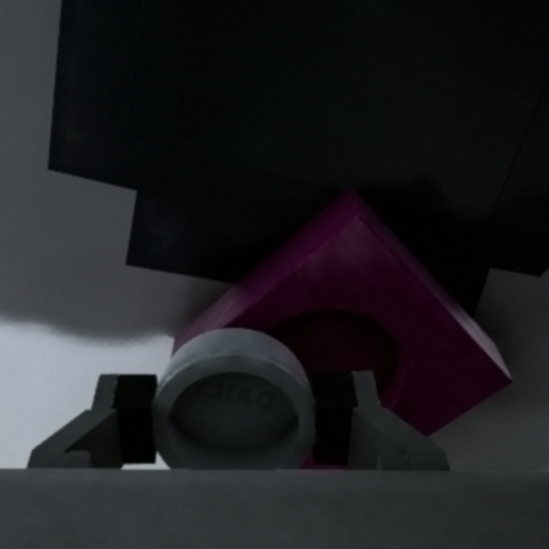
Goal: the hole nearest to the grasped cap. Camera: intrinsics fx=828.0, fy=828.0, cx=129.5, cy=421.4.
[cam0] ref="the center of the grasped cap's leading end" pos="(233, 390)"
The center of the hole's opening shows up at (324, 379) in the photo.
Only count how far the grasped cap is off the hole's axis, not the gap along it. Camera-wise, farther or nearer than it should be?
Nearer

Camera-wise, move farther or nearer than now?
Farther
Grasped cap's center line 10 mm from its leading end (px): (232, 410)
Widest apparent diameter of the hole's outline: 159 px
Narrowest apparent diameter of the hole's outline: 133 px
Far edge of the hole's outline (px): (324, 442)
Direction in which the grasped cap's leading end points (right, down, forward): [0.12, -0.53, 0.84]
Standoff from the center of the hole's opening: 14.9 mm
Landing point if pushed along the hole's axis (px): (235, 362)
